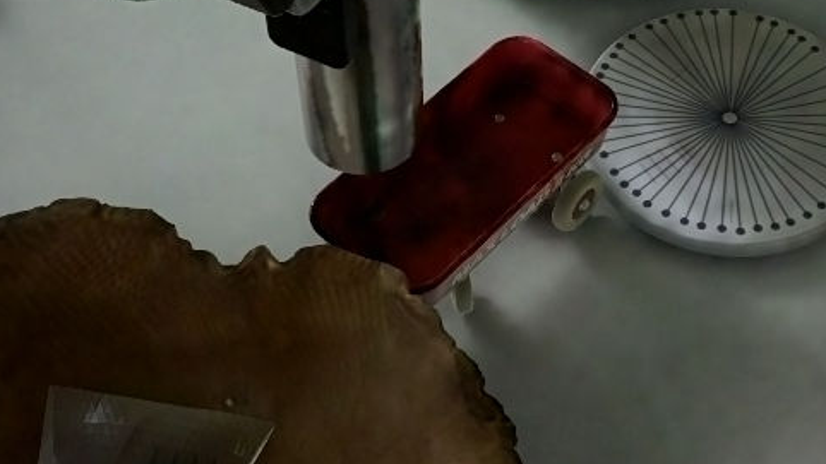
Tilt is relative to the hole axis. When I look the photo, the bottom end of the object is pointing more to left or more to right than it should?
left
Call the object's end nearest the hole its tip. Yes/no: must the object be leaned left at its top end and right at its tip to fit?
yes
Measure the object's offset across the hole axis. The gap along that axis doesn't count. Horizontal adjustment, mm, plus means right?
29 mm
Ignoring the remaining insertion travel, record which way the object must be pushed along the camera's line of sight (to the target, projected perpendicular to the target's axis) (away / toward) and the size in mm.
Away, 17 mm
